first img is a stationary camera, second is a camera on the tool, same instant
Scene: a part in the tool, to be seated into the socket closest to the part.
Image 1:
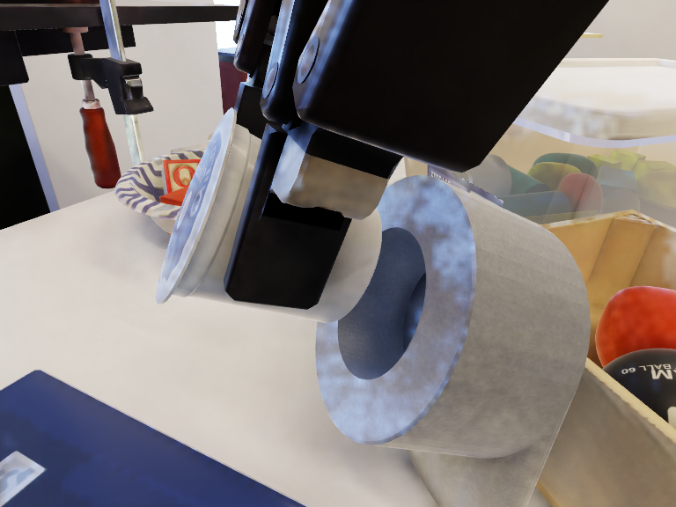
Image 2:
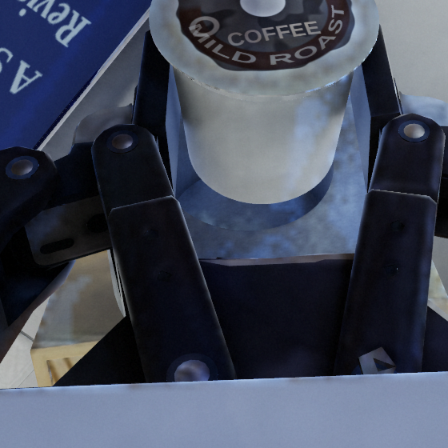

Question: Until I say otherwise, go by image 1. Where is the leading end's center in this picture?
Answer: [344, 261]
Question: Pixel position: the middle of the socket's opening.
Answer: [375, 300]
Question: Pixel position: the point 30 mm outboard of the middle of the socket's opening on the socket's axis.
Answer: [286, 275]
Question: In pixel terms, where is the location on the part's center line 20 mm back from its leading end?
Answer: [283, 238]
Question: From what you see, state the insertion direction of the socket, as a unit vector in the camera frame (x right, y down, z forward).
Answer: [0.87, 0.28, 0.42]
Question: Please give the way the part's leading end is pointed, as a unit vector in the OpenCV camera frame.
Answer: [0.84, 0.32, 0.44]
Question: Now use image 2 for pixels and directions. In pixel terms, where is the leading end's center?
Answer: [261, 146]
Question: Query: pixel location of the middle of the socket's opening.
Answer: [247, 161]
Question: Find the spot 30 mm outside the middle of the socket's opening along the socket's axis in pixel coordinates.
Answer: [248, 79]
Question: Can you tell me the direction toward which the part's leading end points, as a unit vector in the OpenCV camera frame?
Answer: [-0.02, 0.72, 0.69]
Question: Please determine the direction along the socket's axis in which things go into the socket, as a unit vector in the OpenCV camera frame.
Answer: [-0.02, 0.76, 0.65]
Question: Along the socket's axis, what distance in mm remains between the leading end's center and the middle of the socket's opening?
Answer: 14.1 mm
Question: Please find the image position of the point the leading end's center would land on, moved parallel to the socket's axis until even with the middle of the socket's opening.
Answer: [260, 183]
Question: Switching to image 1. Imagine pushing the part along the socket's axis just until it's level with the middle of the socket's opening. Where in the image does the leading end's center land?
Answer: [384, 274]
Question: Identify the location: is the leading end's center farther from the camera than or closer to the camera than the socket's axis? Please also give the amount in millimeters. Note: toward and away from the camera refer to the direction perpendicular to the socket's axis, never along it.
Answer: 0.5 mm closer
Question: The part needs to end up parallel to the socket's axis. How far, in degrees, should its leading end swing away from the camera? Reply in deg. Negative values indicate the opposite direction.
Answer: -1
